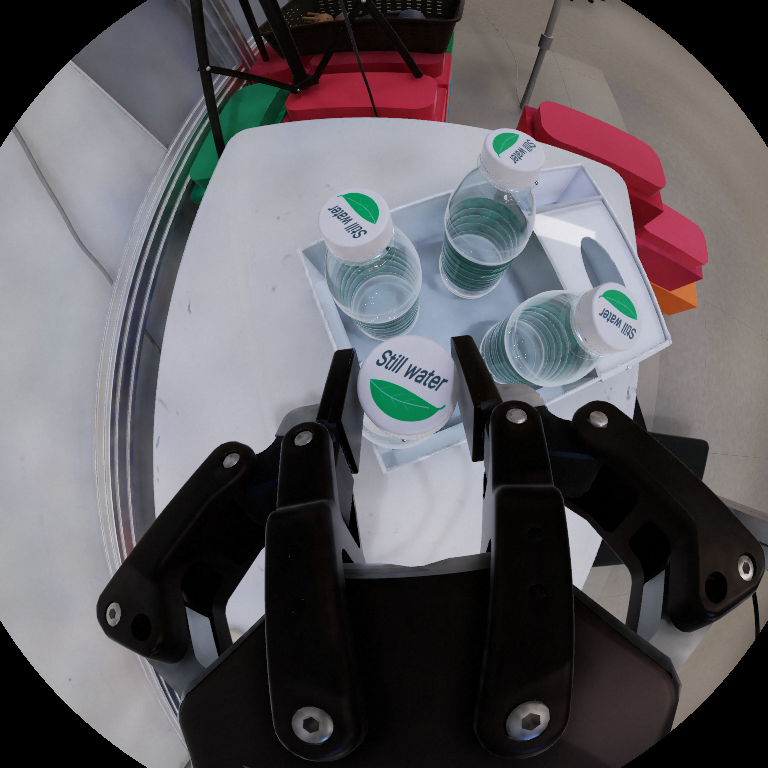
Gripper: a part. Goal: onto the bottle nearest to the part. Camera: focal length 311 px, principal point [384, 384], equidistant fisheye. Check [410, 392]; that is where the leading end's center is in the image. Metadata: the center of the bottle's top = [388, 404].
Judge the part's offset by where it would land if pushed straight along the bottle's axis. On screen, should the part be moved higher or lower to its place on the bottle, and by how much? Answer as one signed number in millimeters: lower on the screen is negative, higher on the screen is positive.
-5 mm
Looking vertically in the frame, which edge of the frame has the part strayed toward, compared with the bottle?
The top edge
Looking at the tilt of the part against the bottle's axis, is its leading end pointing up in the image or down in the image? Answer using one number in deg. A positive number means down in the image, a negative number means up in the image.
+12.4
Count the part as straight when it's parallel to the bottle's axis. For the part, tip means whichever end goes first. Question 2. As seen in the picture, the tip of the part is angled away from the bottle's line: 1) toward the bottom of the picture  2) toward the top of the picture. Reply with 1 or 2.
1
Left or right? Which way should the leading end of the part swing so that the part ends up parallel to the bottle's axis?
Left
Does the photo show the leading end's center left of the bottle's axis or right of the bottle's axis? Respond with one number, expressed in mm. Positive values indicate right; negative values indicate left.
+8
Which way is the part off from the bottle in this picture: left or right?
right
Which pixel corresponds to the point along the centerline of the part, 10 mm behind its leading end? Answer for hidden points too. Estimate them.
[408, 386]
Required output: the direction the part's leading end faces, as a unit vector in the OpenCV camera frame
[0.13, 0.22, 0.97]
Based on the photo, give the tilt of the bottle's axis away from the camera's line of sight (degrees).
5.5
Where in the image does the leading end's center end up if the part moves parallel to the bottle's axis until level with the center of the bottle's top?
[410, 392]
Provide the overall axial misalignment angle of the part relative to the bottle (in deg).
12.6
